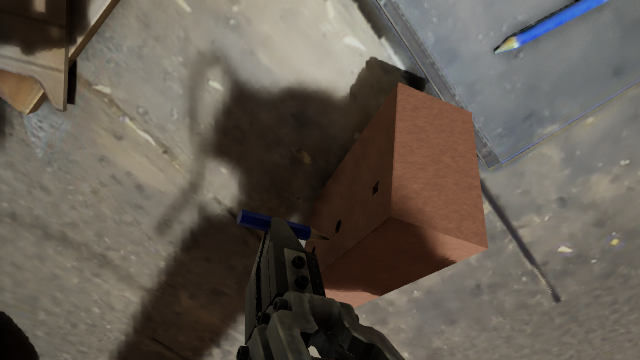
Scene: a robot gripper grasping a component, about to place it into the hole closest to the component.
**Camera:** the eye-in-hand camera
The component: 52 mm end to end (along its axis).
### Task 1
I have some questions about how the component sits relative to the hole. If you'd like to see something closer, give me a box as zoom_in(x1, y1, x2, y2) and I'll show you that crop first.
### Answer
zoom_in(270, 190, 370, 290)
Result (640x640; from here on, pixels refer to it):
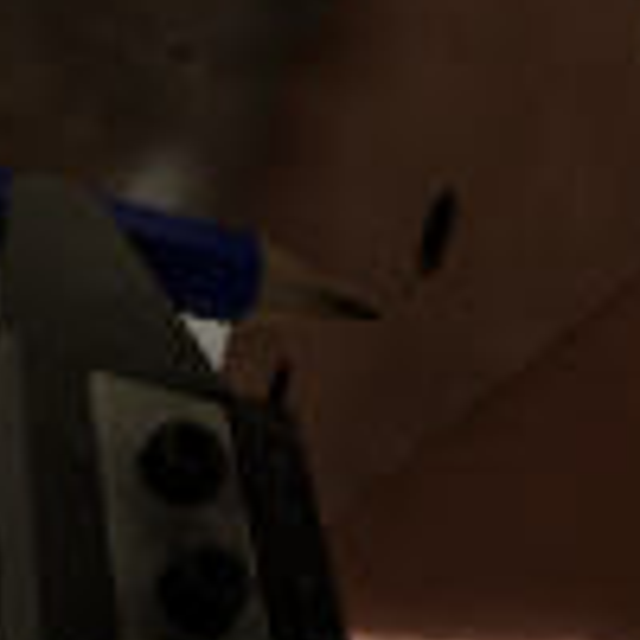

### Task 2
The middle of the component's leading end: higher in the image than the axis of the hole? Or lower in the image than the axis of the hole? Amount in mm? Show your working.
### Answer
Leading end at (376, 313), hole at (435, 234)
Gap along the axis ≈ 2.4 mm
Pushed straight in, it lands at (402, 321)
Its miss has a component of 92.8 px down in the image
Scale that way ≈ 11.59 px/mm
Offset = 92.8 / 11.59 = 8.0 mm
So: 8.0 mm lower

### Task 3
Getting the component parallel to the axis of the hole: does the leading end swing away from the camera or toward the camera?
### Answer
Toward

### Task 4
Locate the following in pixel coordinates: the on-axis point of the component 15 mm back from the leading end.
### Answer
(226, 276)

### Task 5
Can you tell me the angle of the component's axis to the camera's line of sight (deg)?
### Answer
60

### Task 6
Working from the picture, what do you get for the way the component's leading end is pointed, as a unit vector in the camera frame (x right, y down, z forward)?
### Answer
[0.85, 0.28, 0.43]
